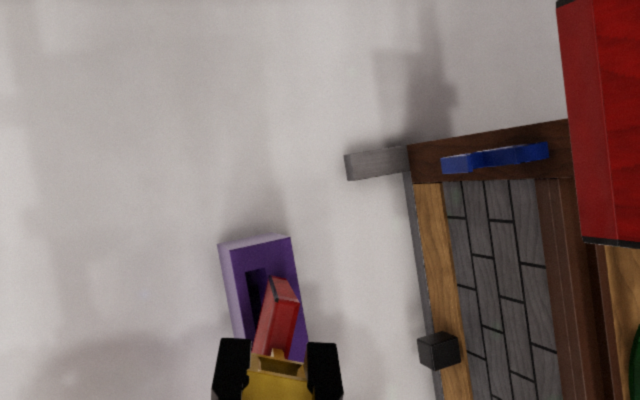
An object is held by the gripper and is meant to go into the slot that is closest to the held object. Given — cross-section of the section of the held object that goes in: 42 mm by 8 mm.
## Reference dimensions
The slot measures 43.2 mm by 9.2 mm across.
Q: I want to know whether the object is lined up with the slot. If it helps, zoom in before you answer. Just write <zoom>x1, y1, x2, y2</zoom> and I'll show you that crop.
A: <zoom>190, 110, 480, 400</zoom>
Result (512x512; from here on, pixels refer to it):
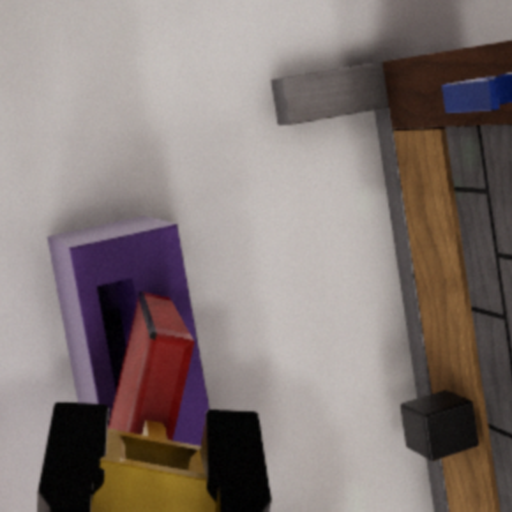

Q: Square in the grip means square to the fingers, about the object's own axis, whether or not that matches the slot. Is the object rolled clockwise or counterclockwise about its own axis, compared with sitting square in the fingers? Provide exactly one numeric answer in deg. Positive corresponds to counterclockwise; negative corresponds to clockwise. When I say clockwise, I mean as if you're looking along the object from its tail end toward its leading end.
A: -8.5

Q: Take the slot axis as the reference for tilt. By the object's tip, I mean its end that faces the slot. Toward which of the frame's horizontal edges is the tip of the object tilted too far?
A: Toward the bottom edge

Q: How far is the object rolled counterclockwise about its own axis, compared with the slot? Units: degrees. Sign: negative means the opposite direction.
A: -23.6

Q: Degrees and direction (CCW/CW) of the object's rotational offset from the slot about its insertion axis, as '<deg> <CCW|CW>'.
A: 23.6 CW

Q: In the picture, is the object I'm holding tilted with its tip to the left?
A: No

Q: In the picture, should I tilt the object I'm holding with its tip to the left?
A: Yes

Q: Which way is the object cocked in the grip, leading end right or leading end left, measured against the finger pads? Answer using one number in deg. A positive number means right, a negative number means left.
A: -0.8

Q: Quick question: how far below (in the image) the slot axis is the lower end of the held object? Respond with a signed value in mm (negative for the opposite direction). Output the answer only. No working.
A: 2.2

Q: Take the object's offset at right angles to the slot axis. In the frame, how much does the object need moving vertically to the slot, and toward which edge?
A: 2.2 mm, toward the top edge

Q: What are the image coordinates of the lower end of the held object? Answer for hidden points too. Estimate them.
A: (135, 377)

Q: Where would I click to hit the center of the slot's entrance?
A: (129, 366)

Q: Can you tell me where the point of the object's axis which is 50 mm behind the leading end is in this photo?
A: (143, 429)

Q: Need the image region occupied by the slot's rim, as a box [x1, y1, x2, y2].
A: [96, 277, 162, 454]

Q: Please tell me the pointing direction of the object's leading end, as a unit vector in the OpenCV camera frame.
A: [-0.13, 0.03, 0.99]

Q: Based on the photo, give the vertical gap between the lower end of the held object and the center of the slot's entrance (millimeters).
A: 3.4 mm

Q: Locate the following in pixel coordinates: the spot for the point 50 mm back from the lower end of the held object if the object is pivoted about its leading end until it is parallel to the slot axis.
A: (201, 435)

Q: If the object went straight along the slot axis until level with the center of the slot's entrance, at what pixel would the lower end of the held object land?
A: (132, 374)
